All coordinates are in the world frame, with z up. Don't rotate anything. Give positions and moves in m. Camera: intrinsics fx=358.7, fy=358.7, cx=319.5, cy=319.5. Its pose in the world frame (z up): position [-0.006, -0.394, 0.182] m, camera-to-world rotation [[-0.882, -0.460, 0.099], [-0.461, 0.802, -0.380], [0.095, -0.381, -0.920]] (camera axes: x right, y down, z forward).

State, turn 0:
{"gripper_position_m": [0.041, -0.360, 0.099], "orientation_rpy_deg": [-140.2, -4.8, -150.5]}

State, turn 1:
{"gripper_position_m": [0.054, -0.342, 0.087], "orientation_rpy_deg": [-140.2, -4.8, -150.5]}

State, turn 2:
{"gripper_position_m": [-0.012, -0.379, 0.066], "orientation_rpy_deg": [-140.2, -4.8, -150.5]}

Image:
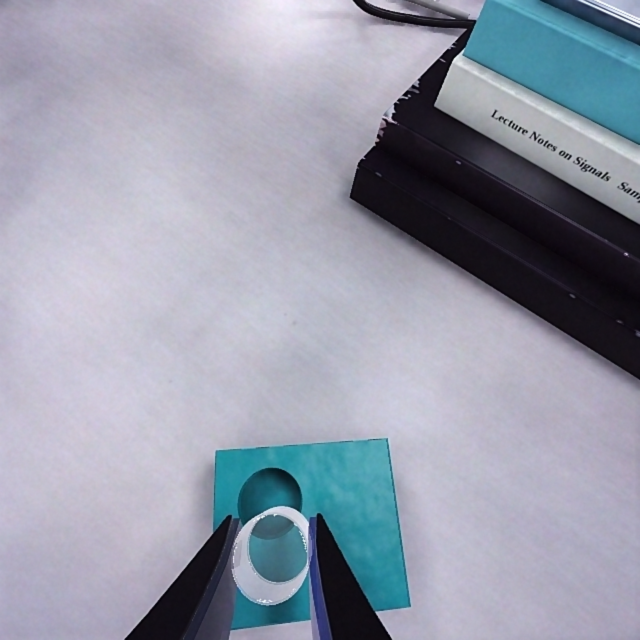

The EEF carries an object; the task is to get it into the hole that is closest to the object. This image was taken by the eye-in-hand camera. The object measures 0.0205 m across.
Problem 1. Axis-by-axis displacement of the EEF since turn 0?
[-0.053, -0.019, -0.033]
